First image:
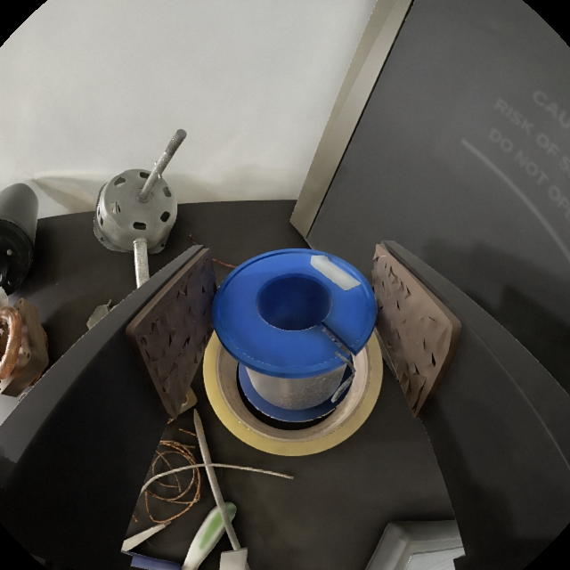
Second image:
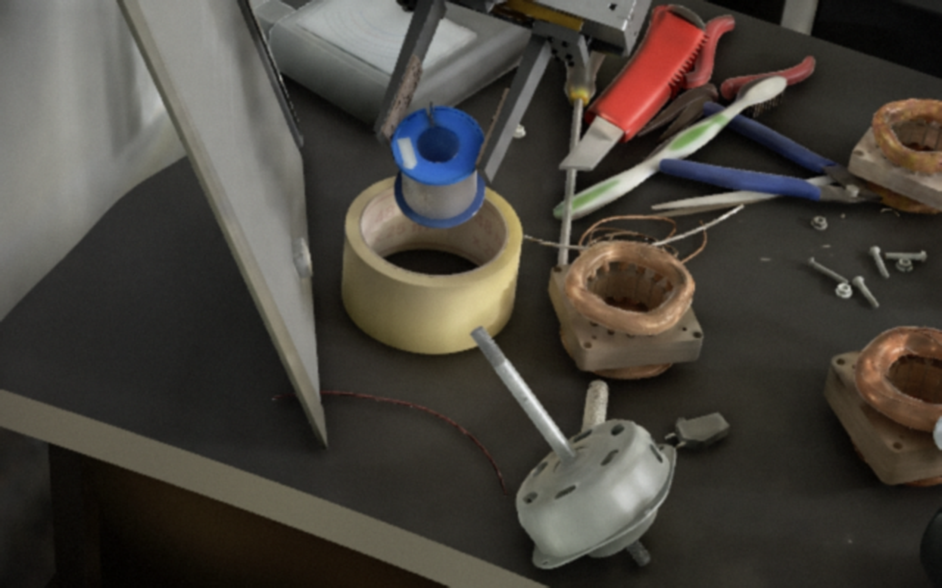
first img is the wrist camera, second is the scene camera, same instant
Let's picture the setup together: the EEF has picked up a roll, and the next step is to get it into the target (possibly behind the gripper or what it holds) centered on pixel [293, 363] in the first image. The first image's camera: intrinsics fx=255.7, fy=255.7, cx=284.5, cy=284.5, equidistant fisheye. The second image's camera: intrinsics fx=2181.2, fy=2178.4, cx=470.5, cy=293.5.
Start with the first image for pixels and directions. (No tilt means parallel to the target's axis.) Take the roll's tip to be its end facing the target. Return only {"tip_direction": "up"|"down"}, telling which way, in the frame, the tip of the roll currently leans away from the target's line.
{"tip_direction": "down"}
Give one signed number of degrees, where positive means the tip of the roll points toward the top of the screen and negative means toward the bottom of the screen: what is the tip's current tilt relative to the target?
-18.9
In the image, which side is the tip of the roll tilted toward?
Right
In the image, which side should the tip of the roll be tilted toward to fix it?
Left
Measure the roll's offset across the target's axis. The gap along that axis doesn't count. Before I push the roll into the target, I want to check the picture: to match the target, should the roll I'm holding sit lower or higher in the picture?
higher
